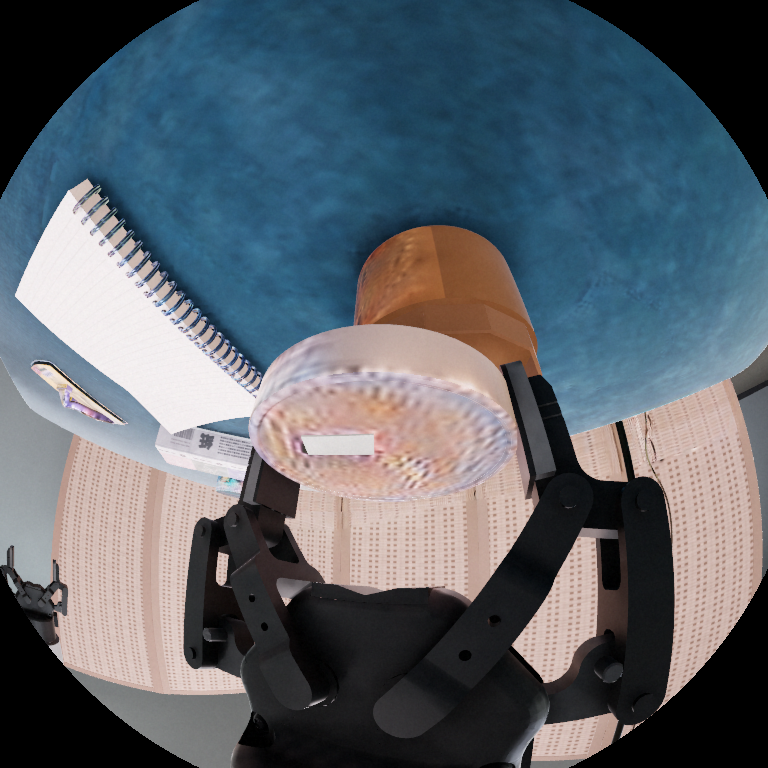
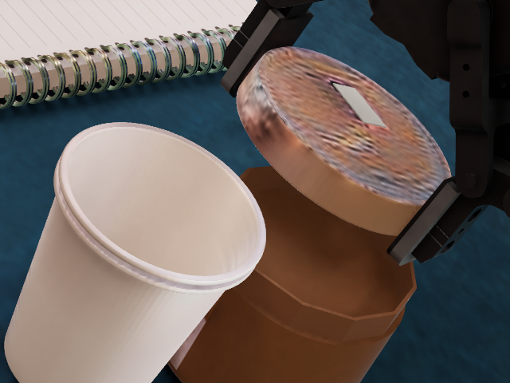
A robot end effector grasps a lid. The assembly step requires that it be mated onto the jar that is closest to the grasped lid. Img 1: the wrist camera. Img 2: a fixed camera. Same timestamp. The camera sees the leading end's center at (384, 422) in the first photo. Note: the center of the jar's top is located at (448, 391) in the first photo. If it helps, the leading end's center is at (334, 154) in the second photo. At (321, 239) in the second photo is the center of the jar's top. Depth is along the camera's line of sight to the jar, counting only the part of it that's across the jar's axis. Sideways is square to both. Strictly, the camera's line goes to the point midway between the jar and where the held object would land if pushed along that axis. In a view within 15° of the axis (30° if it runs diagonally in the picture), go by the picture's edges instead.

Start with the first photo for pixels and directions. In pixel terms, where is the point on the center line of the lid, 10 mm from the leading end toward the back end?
(383, 449)

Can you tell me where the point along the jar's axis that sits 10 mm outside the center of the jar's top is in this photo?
(451, 414)

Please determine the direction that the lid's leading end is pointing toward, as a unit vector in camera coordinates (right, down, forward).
[0.04, -0.76, 0.64]

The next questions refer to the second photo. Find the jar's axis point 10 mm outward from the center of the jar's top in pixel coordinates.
(333, 220)

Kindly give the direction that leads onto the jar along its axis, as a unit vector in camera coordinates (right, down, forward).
[-0.42, 0.70, 0.58]

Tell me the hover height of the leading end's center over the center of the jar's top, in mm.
17.6 mm

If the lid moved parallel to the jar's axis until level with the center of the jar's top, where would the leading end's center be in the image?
(312, 188)

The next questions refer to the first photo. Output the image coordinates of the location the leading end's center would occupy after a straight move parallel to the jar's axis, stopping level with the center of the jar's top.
(384, 378)

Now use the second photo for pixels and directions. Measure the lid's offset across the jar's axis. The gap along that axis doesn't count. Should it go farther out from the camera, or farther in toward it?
Farther in toward the camera, 24.6 mm.

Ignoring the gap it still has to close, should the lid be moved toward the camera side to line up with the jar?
Yes

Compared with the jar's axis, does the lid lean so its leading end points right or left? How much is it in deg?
left, 5.3 degrees

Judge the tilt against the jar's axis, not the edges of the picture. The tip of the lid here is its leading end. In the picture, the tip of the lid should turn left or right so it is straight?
right

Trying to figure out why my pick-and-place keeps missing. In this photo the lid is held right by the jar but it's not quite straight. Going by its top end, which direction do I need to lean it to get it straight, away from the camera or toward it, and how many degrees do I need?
Toward the camera, 8.1°

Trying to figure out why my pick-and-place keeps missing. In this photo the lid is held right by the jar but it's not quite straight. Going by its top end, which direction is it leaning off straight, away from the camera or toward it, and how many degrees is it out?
Away from the camera, 8.1°
